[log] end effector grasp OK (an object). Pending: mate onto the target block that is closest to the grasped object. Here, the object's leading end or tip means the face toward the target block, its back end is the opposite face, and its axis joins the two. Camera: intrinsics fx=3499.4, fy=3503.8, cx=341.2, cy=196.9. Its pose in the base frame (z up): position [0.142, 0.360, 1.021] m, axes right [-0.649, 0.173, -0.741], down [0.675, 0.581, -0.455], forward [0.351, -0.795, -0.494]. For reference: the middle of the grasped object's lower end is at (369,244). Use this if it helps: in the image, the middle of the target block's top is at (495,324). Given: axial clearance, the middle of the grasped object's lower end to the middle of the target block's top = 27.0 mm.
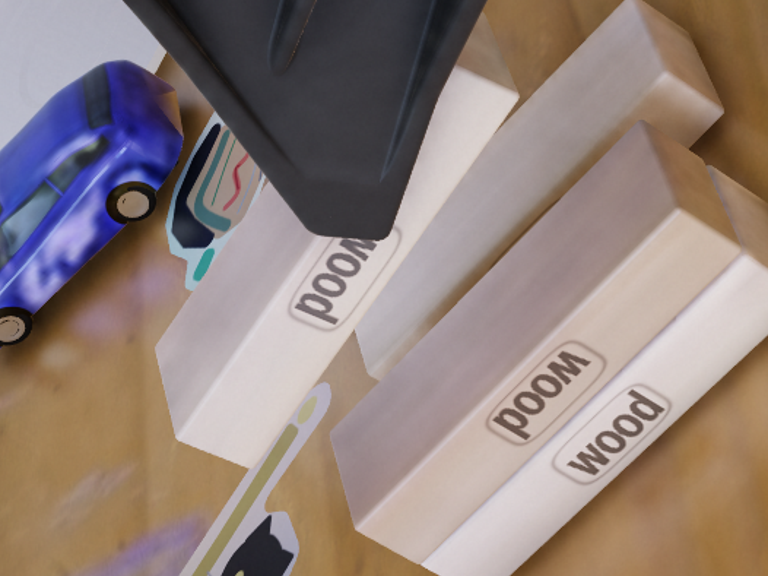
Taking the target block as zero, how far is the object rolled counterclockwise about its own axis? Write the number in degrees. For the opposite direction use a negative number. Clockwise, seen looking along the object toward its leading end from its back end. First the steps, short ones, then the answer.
Across its leading end, its midline runs from (241,424) to (504,53)
Matched to the target block, that would run from (240,419) to (506,58)
So it's rolled about 2° counterclockwise
=> +2
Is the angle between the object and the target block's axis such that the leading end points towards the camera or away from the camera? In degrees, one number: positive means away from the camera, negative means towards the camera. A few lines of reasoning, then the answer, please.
If it were straight, the object would be seen about 60° from end-on
It's seen about 64° from end-on
Its back end leans 64 - 60 = 4° away from the camera, so its leading end points towards the camera
=> -4
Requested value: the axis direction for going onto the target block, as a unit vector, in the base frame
[0.00, 0.00, -1.00]
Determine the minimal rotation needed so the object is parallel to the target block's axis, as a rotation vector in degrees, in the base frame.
[-1, -8, 0]
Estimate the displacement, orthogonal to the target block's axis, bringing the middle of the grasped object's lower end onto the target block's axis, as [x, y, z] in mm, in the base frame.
[0.4, 0.2, 0.0]
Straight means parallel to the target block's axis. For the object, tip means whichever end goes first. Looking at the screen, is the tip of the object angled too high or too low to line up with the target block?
Too high
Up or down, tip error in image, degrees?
Up 7°
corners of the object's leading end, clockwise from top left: (486,11), (522,97), (254,472), (229,378)
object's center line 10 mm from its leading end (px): (314,220)
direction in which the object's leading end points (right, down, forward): [0.83, 0.36, 0.42]
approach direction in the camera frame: [0.74, 0.46, 0.49]
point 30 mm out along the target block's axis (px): (353,238)
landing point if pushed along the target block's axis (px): (497,322)
